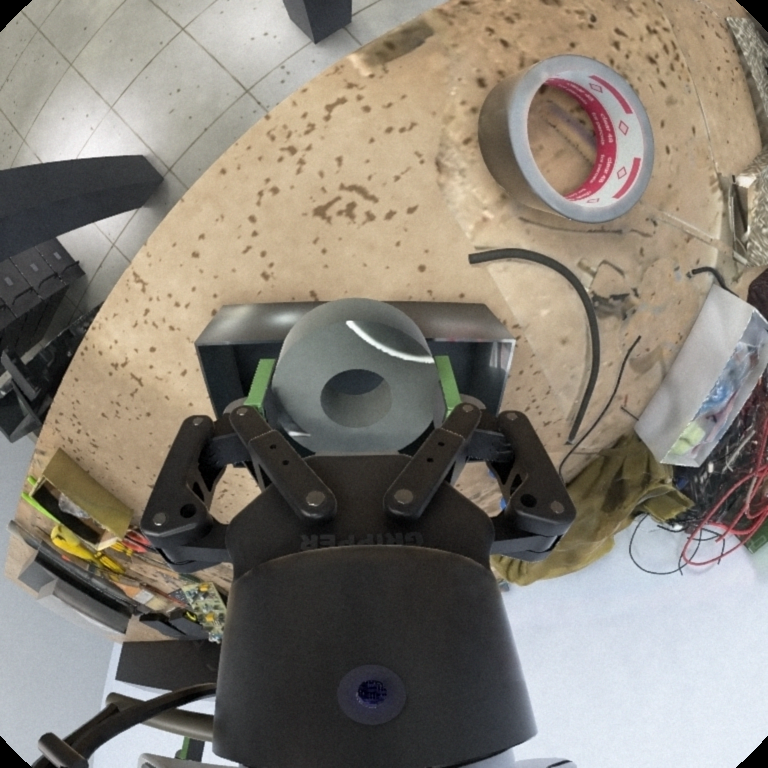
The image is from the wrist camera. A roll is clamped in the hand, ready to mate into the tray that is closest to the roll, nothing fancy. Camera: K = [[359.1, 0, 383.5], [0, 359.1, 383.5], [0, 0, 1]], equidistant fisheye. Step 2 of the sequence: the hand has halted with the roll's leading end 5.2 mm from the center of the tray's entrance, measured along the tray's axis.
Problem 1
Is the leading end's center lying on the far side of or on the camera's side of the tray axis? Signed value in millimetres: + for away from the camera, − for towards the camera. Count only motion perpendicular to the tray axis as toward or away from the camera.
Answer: -33.1

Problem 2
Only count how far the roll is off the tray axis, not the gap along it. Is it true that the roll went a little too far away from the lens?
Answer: No

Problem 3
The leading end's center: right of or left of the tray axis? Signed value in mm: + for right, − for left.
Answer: -0.9

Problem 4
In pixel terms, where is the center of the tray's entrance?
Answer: (358, 411)

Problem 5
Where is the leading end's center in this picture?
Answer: (355, 368)

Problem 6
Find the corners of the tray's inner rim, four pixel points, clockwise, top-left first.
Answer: (198, 344), (515, 341), (483, 460), (232, 466)

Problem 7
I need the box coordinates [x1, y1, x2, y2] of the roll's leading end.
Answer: [280, 297, 428, 426]

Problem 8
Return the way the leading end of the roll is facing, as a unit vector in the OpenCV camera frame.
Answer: [-0.09, -0.55, 0.83]

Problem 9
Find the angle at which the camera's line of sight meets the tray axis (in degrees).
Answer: 38

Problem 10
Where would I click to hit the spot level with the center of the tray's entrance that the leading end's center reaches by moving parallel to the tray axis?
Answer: (354, 363)

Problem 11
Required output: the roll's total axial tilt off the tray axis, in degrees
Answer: 0
